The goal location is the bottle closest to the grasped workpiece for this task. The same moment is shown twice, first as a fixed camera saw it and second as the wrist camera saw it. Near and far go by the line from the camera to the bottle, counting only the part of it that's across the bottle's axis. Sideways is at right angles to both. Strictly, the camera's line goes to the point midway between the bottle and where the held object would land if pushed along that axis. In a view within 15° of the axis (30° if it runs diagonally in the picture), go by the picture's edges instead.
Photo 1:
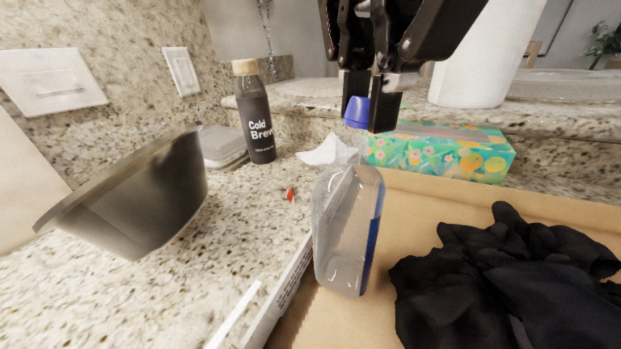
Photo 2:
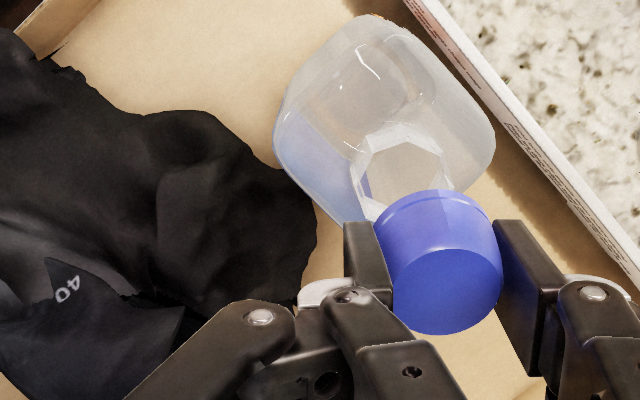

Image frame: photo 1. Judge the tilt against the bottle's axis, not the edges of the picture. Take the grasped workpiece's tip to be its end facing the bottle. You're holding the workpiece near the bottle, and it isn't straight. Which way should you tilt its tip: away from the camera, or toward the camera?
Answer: away

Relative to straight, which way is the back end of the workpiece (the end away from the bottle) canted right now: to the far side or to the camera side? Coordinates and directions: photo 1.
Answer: Far side

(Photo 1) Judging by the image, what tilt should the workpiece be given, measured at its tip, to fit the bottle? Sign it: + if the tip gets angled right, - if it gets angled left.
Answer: 10°

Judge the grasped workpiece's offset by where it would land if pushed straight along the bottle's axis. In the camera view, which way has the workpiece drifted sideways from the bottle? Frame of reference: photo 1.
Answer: To the right

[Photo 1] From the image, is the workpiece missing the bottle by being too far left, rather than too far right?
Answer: No

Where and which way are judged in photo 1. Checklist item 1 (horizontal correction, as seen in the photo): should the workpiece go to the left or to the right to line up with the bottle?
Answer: Left

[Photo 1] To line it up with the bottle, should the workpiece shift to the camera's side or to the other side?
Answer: the camera's side
